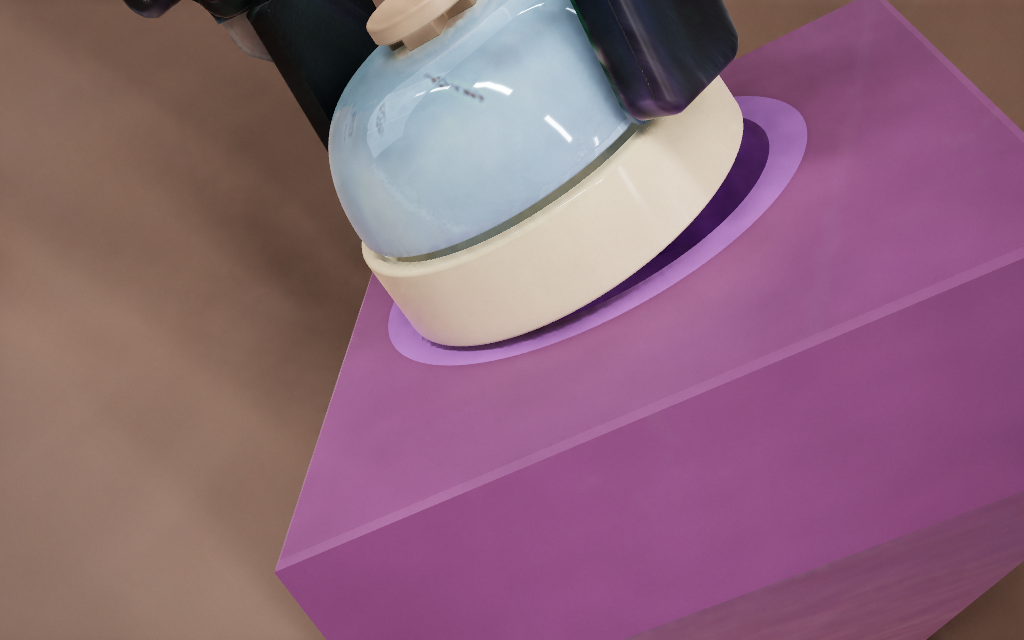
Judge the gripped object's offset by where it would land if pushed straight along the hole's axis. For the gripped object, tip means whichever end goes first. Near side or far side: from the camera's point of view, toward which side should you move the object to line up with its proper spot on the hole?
Far side

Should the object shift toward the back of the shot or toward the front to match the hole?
Toward the back

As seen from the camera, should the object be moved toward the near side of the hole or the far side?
far

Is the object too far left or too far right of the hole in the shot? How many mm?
Left, 2.0 mm

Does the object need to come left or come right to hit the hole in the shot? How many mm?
Right, 2.0 mm

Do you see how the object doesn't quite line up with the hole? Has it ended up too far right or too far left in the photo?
It's ended up too far left.

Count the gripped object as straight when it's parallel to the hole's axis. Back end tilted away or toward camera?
toward

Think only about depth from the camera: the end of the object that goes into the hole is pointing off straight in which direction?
Away from the camera

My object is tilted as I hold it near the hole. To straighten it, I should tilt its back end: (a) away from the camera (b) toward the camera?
a

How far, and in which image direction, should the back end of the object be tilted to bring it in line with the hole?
6° to the right

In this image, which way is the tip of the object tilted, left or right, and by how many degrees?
Right, 6 degrees
